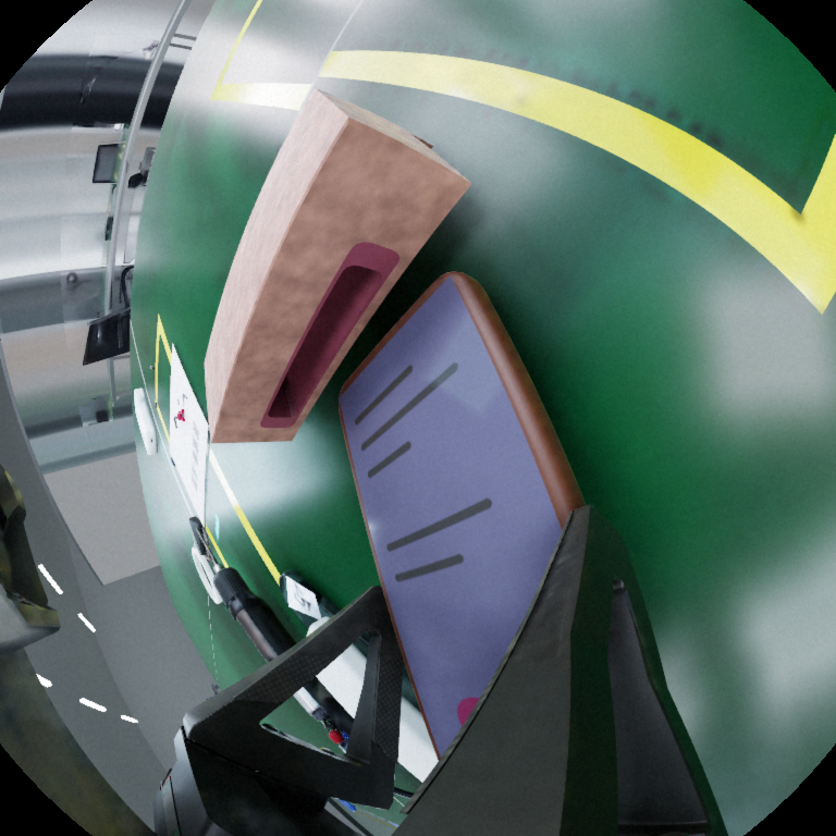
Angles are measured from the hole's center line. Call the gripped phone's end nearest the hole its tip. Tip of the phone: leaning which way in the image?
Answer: Right
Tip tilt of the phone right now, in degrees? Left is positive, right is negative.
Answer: -6°
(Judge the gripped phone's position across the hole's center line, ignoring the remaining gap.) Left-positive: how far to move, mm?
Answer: 27.9 mm
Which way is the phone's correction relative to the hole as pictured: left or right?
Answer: Left
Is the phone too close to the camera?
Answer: Yes.
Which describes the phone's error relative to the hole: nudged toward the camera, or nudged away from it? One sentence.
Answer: It's nudged toward the camera.
